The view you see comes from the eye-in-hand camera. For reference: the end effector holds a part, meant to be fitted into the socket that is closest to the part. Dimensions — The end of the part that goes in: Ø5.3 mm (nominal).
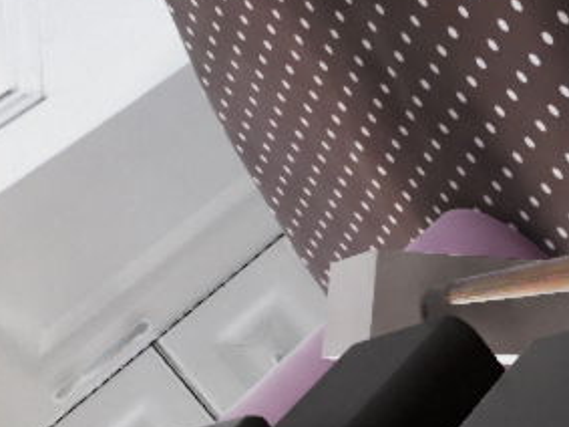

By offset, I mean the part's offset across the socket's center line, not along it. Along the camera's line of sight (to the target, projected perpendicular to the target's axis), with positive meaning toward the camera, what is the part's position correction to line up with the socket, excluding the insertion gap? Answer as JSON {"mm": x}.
{"mm": 2}
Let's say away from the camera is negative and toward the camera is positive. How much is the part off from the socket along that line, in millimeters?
-2 mm
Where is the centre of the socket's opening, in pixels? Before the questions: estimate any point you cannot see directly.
(440, 307)
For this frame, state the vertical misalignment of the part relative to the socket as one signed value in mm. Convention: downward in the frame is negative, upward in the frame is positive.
+2 mm
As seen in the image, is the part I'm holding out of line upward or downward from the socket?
upward
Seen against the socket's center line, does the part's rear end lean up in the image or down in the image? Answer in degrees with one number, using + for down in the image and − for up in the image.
1
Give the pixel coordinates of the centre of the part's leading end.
(454, 292)
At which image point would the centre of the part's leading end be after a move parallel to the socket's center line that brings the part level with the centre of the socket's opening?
(447, 294)
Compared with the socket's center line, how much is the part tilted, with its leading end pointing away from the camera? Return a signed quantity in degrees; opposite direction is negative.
-3
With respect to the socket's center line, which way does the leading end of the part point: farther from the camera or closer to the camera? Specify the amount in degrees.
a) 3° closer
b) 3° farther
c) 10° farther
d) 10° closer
a
